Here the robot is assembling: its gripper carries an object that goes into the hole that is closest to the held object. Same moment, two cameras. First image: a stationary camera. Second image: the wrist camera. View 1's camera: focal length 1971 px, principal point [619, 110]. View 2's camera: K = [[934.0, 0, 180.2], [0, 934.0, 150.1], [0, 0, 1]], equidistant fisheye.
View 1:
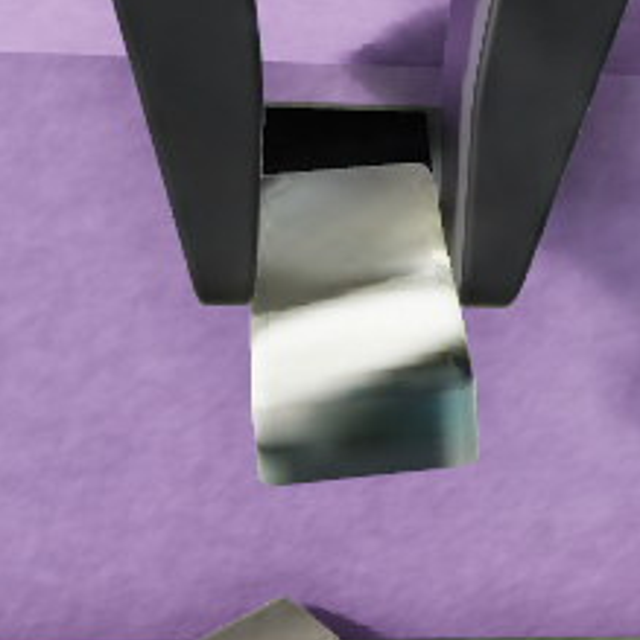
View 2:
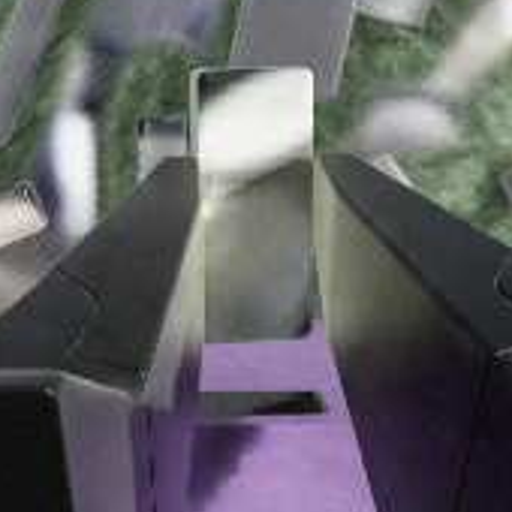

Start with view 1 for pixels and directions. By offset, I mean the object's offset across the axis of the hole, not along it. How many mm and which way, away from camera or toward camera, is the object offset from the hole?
1.5 mm toward the camera.
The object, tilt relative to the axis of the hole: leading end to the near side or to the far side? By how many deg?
Far side, 4.5 degrees
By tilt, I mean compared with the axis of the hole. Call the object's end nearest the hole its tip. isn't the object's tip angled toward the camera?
no
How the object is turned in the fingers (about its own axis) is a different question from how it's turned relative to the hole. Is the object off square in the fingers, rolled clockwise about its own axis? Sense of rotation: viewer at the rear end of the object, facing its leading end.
No
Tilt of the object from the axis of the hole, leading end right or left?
Left
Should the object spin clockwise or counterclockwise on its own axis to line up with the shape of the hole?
Clockwise
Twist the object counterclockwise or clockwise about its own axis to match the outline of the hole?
Clockwise
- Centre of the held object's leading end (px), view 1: [342, 203]
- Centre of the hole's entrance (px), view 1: [337, 163]
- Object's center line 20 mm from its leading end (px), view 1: [356, 328]
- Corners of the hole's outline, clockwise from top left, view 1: [232, 105], [446, 112], [437, 218], [229, 213]
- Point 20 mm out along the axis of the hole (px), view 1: [340, 294]
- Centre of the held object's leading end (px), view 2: [253, 335]
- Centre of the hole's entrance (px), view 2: [252, 402]
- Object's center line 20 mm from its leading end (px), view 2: [252, 177]
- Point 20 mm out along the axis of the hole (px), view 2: [255, 249]
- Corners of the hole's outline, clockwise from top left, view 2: [184, 391], [312, 391], [325, 413], [185, 414]
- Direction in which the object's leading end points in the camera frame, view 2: [0.02, 0.99, 0.11]
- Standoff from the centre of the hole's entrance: 9.2 mm
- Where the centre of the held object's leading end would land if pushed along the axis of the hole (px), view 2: [251, 406]
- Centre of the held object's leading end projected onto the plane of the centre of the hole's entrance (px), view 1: [341, 147]
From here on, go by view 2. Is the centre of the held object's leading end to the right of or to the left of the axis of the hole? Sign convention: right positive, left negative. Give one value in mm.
-0.1
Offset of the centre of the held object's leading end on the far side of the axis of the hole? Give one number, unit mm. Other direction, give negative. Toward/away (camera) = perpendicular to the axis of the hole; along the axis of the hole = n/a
-1.5
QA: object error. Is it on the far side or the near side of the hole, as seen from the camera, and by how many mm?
Near side, 1.5 mm
